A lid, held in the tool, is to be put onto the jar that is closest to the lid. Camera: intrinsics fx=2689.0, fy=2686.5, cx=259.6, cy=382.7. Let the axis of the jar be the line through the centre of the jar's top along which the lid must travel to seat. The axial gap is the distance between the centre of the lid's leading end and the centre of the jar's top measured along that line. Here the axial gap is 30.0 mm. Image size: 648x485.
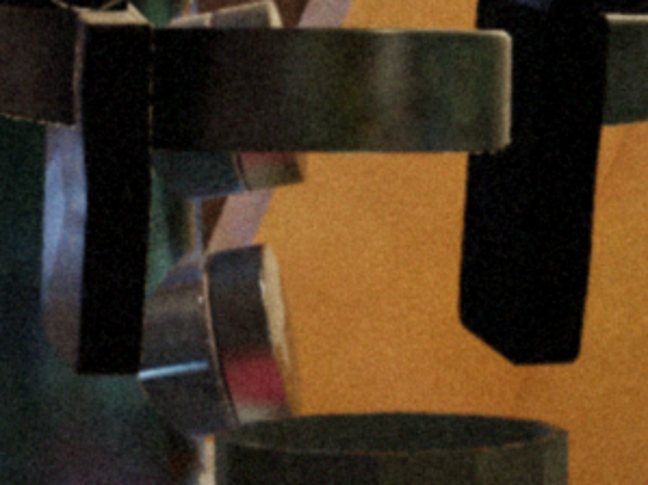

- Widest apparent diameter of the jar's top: 348 px
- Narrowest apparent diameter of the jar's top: 42 px
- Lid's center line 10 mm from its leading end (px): (307, 56)
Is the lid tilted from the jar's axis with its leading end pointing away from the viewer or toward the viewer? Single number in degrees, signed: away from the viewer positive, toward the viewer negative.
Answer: 0
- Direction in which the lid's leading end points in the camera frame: [0.00, 0.99, 0.10]
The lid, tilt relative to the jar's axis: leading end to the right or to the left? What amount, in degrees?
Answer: Left, 1°
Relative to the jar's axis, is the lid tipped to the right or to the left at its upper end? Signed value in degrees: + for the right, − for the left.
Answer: 1
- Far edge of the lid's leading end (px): (309, 146)
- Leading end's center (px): (307, 149)
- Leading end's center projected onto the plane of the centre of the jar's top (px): (311, 425)
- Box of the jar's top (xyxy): [216, 411, 564, 453]
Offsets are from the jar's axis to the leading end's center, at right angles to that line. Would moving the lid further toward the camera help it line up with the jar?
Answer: Yes
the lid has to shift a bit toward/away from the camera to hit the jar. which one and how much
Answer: toward, 6 mm
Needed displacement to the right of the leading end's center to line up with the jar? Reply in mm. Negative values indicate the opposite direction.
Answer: 8
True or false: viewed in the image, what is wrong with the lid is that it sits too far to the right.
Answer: False
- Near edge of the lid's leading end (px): (304, 153)
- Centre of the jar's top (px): (389, 431)
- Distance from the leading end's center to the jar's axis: 10 mm
